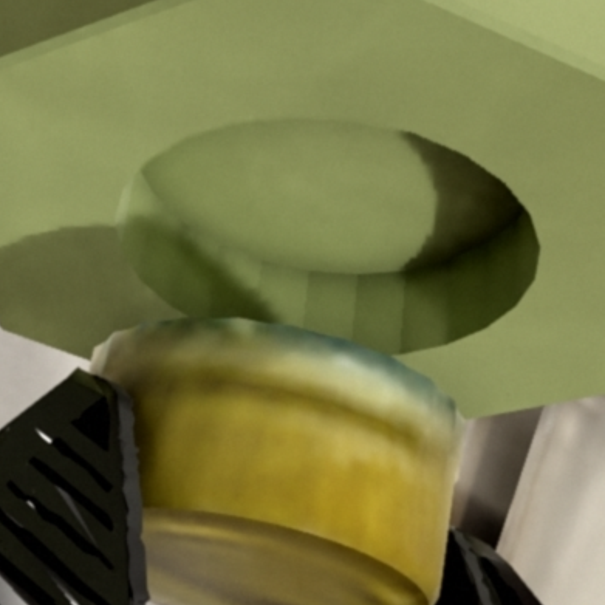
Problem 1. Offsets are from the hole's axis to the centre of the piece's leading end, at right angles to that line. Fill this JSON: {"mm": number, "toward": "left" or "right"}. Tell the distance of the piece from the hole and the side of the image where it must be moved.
{"mm": 2.4, "toward": "right"}
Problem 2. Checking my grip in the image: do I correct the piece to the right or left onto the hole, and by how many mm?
Right, 2.4 mm
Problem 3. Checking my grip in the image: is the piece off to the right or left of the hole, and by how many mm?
Left, 2.4 mm
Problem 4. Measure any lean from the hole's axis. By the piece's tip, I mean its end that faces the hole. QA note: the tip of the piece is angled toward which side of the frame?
Right
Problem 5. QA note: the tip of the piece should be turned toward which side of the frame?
Left
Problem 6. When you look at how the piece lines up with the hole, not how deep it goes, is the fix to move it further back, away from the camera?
No
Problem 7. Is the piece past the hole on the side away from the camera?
Yes
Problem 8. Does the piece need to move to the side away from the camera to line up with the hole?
No
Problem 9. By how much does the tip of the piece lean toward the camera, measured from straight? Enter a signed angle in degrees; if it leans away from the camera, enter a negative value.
7°
